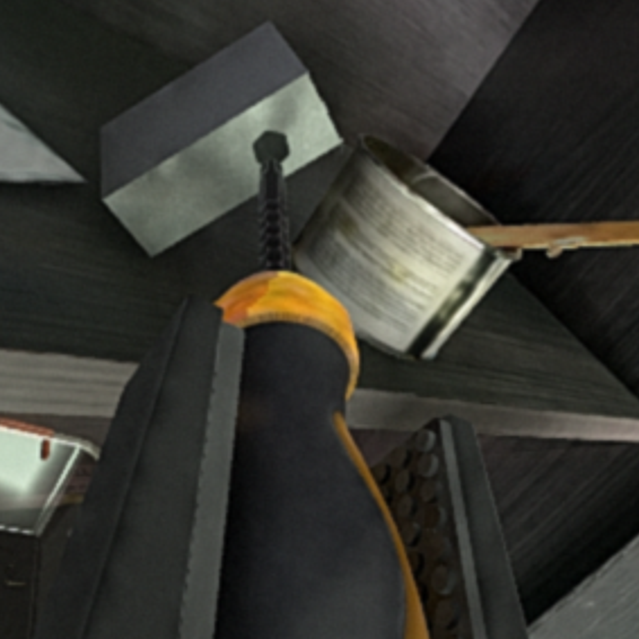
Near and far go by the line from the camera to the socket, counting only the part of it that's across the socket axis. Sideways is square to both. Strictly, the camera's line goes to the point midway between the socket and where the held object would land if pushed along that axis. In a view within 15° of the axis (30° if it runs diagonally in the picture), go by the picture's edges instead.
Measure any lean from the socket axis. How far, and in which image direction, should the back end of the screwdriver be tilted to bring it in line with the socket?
10° to the right
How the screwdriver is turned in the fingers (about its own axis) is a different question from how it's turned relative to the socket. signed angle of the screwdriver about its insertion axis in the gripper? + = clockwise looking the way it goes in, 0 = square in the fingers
+11°
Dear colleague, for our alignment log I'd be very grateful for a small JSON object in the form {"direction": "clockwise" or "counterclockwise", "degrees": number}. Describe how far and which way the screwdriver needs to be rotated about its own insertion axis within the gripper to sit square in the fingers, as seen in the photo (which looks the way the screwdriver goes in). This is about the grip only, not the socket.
{"direction": "counterclockwise", "degrees": 11}
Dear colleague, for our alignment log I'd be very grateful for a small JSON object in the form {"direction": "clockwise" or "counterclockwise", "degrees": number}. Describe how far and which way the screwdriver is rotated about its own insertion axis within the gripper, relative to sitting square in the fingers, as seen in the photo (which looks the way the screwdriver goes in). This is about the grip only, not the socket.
{"direction": "clockwise", "degrees": 11}
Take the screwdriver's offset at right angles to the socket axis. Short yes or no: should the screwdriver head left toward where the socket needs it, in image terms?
No
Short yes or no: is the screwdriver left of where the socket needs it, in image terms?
Yes
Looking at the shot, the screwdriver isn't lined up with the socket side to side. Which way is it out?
Left
